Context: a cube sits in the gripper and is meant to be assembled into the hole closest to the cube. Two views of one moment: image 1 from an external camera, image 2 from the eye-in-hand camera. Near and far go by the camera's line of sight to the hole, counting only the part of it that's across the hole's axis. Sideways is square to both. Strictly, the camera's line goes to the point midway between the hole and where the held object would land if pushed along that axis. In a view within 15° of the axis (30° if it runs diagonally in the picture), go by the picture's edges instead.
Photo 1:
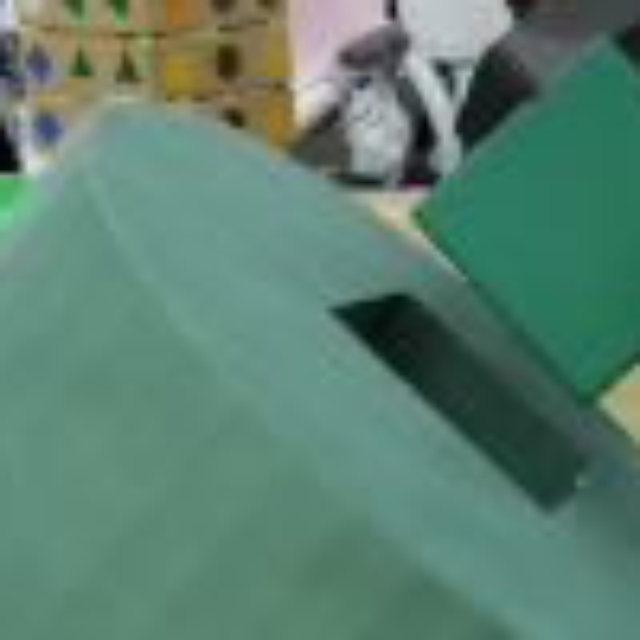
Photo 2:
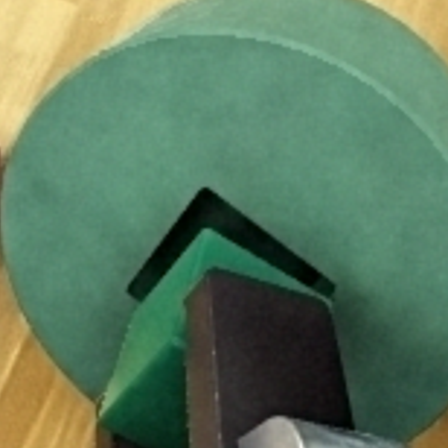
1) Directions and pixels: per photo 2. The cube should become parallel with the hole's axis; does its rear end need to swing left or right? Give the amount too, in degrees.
Left, 10 degrees
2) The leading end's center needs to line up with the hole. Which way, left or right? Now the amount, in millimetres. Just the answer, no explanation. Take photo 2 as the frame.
Left, 2.0 mm
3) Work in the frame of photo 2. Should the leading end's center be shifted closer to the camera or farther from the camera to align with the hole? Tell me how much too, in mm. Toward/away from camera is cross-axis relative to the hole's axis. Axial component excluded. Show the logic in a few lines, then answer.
Photo 2: leading end at x=230, y=305, hole at x=226, y=289
Photo 1: leading end at x=502, y=320, hole at x=473, y=394
Let g be the gap along the axis, d the offset away from photo 2's camera, and s the offset to the right in photo 2
s ≈ 2.0 mm
In photo 2 it looks 2.2 mm out along the axis: 0.59 g + 0.81 d - 0.01 s = 2.2
In photo 1 it looks 7.6 mm out along the axis: 0.97 g + 0.03 d + 0.24 s = 7.6
Solving: g = 7.4 mm, d = -2.7 mm
Final answer: Farther, 2.7 mm
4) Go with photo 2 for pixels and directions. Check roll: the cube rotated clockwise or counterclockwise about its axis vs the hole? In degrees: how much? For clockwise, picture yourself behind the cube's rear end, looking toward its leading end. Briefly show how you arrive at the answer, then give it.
Across its leading end, its midline runs from x=167, y=269 to x=290, y=340
Matched to the hole, that would run from x=167, y=270 to x=291, y=340
So it's rolled about 1° clockwise
Final answer: Clockwise, 1 degree
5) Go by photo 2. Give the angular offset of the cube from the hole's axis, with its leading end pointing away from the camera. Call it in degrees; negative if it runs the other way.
-7
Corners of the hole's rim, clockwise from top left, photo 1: x=324, y=307, x=407, y=290, x=596, y=466, x=555, y=522
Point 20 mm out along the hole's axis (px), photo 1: x=604, y=249
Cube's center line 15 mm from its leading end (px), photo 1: x=610, y=221
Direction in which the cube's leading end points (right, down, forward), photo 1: [-0.74, 0.67, -0.01]
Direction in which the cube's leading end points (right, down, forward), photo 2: [0.17, -0.68, 0.71]
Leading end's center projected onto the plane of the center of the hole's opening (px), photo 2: x=241, y=283
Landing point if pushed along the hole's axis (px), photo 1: x=455, y=372
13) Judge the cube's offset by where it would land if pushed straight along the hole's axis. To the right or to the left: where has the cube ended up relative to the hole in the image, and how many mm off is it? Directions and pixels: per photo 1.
To the left, 2.9 mm
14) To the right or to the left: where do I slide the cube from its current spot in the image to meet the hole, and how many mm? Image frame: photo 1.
To the right, 2.9 mm
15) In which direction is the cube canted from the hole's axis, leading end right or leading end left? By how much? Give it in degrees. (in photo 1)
Left, 6 degrees
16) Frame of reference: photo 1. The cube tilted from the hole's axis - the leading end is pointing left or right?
Left
